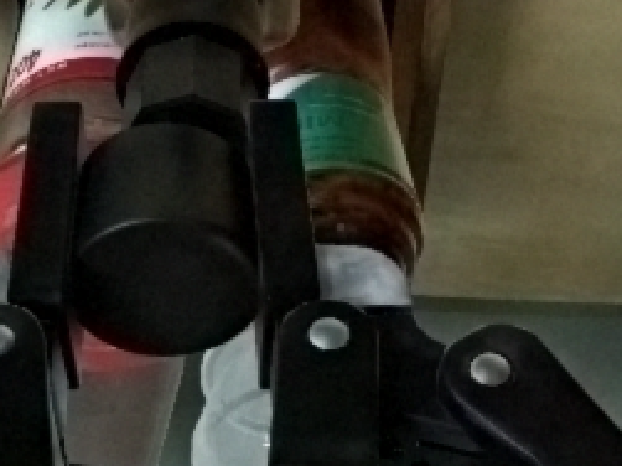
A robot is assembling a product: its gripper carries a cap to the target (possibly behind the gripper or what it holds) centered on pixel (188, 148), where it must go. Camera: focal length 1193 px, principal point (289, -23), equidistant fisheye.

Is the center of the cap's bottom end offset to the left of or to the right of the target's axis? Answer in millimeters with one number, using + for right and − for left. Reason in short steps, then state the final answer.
Leading end at (165, 193), target at (188, 148)
Gap along the axis ≈ 15.0 mm
Pushed straight on, it lands at (169, 128)
Its miss has a component of 20.2 px left
Scale that way ≈ 6.44 px/mm
Offset = 20.2 / 6.44 = 3.1 mm
Final answer: -3.1

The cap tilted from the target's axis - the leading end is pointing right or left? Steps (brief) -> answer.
Leading end at (165, 193)
20 mm back along its center line: (165, 292)
If it were straight, that would be at (160, 294)
The difference has a component of 5.4 px right
At about 7.6 px/mm, that's 5.4 / 7.6 = 0.7 mm
Its back end leans asin(0.7 / 20) = 2° that way, so its leading end points left
Final answer: Left

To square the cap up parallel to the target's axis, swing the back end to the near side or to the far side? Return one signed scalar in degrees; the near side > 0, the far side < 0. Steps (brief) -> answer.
Leading end at (165, 193)
20 mm back along its center line: (165, 292)
If it were straight, that would be at (160, 294)
The difference has a component of 2.1 px to the near side
At about 5.13 px/mm, that's 2.1 / 5.13 = 0.4 mm
Its back end leans asin(0.4 / 20) = 1° that way, so its leading end points to the far side
Final answer: -1

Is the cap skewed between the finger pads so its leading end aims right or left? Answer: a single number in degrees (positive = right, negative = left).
0

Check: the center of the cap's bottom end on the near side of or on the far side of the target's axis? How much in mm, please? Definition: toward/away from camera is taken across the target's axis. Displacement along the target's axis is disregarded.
Near side, 3.9 mm

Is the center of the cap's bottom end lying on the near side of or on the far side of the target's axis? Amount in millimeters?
Near side, 3.9 mm
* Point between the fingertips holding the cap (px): (165, 146)
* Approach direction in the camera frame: [-0.04, -0.53, 0.85]
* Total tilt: 2°
